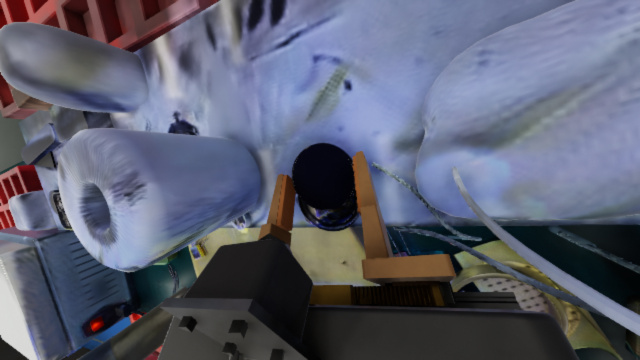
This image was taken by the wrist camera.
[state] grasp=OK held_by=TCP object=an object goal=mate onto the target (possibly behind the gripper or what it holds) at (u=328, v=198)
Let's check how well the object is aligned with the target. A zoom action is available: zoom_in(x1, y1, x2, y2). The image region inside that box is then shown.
zoom_in(220, 100, 390, 270)
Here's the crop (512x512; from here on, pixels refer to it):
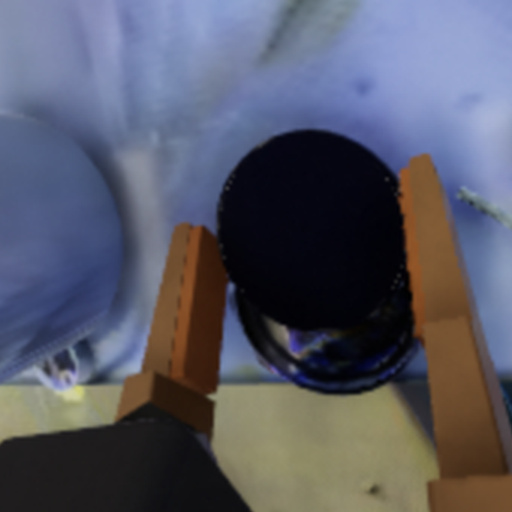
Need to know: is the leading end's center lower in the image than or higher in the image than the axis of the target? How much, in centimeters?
Higher, 1.69 cm
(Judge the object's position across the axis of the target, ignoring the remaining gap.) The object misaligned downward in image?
No
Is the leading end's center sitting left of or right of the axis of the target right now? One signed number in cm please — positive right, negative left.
-0.10
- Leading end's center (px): [311, 232]
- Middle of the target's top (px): [326, 297]
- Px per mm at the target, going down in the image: 4.1
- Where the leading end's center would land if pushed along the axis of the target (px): [323, 227]
